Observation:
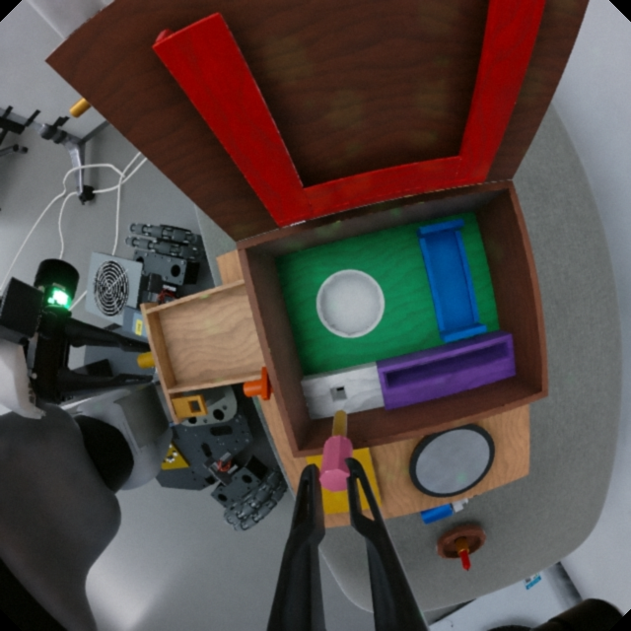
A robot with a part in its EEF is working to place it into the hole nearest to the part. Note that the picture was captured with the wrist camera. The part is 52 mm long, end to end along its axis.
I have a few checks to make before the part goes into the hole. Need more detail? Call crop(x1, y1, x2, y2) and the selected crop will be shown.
crop(310, 360, 410, 460)
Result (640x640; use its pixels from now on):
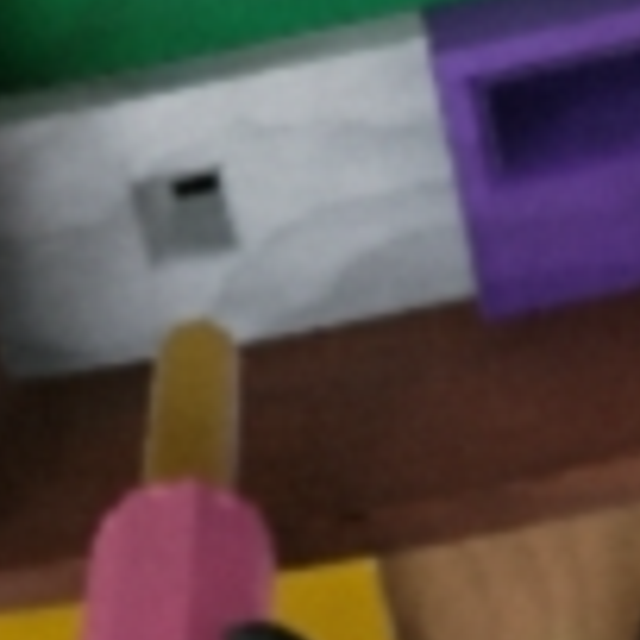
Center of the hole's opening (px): (188, 219)
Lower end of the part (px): (199, 336)
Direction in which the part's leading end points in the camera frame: [0.11, -0.19, 0.98]
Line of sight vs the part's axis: 29°
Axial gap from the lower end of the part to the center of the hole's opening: 20 mm
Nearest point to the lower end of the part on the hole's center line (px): (171, 306)
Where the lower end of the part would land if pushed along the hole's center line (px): (214, 245)
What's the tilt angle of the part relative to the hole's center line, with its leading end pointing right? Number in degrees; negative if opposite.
-3
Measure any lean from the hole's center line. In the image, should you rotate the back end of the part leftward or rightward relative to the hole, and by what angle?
Leftward, 3°
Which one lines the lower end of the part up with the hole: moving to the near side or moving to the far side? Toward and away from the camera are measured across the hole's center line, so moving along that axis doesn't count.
Near side
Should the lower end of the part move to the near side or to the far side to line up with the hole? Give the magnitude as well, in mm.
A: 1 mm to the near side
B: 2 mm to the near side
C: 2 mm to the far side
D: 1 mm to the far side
B
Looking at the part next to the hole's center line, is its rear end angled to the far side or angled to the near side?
Far side
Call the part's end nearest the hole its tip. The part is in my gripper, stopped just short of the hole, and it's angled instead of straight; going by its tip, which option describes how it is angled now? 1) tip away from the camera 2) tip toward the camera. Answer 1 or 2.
2
